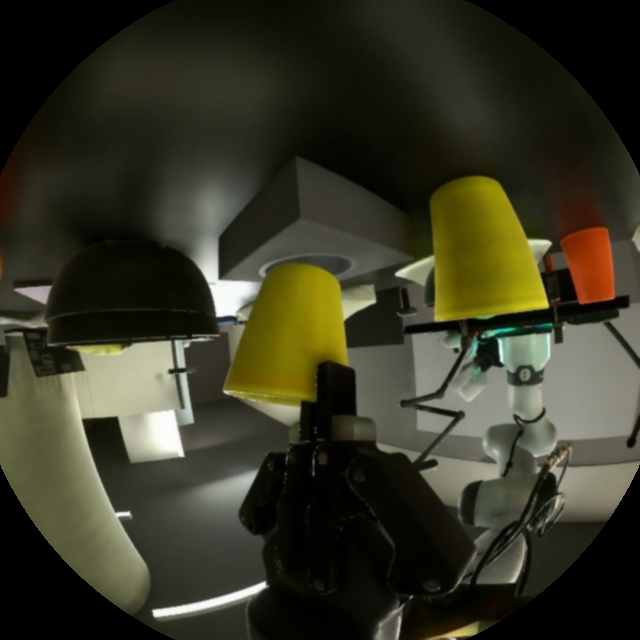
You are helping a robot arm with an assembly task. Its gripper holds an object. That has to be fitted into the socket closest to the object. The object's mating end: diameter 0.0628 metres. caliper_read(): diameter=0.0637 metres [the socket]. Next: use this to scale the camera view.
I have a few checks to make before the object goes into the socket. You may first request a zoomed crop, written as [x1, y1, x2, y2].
[170, 220, 440, 490]
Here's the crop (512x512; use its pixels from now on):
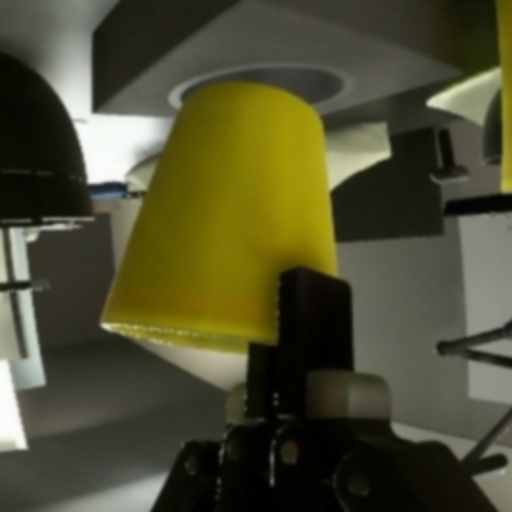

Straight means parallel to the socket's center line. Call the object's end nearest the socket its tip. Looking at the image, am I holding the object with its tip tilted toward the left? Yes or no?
No

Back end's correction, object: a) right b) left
a

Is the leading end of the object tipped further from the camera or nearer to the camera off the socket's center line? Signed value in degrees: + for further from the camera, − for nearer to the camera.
20

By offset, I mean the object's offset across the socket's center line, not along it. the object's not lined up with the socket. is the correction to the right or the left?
to the right

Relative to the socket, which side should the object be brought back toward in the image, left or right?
Right

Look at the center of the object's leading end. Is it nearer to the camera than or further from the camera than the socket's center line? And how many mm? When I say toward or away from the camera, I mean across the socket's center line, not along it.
Can't tell exactly from this view: somewhere between 3.0 mm nearer and 9.0 mm further. I'd look again from closer, or from another side.

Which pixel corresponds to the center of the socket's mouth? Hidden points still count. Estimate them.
(262, 94)

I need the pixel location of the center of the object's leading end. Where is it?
(250, 122)

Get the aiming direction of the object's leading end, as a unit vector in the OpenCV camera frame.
[0.09, -0.91, 0.40]

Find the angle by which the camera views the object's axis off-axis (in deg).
59

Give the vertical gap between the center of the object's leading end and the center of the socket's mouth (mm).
11.0

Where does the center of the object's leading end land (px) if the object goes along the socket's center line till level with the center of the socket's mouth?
(248, 95)

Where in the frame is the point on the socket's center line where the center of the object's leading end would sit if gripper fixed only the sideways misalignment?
(265, 121)

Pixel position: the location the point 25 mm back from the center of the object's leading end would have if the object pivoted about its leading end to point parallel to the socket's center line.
(256, 188)
